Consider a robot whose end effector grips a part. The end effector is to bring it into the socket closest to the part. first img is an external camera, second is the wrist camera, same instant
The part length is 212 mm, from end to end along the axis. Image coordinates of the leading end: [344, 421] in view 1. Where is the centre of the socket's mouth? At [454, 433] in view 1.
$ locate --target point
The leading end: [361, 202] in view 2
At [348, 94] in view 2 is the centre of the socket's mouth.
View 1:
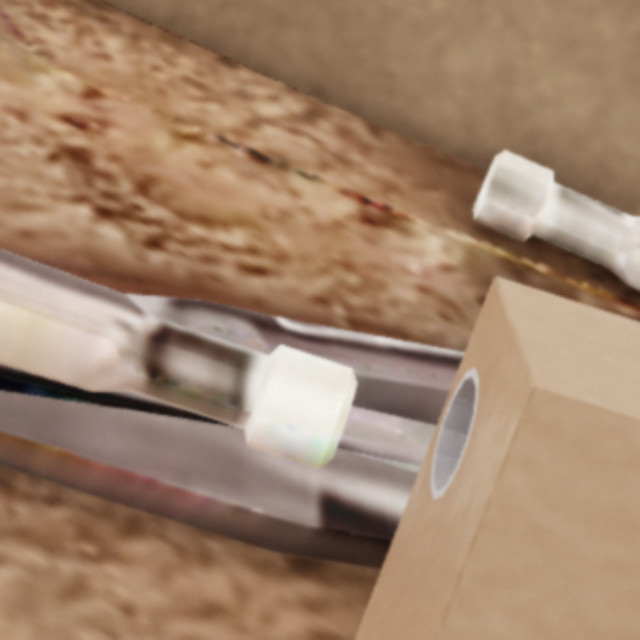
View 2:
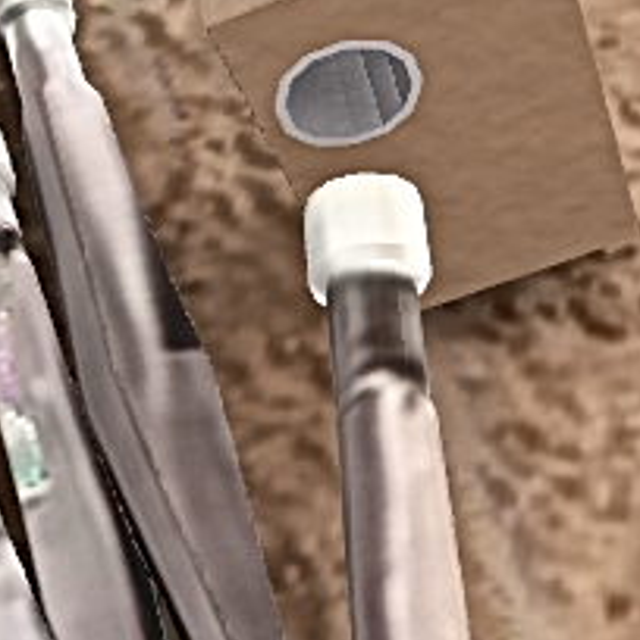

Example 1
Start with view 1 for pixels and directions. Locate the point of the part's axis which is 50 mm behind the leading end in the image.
[92, 338]

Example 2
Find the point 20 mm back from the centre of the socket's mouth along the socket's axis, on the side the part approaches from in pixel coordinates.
[355, 403]

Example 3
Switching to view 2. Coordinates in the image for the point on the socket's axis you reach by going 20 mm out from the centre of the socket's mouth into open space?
[372, 175]

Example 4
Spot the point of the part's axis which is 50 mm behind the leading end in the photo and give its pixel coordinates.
[388, 456]

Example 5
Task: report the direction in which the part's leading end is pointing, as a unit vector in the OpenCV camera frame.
[-0.07, -0.88, 0.48]

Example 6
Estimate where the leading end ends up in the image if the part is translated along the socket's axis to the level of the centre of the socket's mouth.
[338, 120]

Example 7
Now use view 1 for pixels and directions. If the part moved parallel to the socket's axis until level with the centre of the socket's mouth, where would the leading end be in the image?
[442, 451]

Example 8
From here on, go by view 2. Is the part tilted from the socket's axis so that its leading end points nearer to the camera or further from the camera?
nearer

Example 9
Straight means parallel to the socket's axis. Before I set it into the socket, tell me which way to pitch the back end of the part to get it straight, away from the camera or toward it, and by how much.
Toward the camera by 2°

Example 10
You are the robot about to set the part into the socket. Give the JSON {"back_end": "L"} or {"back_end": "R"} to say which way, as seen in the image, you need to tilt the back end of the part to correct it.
{"back_end": "R"}

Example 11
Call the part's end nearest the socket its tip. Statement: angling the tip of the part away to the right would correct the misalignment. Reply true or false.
false

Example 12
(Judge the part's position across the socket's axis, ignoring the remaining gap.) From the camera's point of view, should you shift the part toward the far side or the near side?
The near side

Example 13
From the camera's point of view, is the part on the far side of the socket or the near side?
The far side
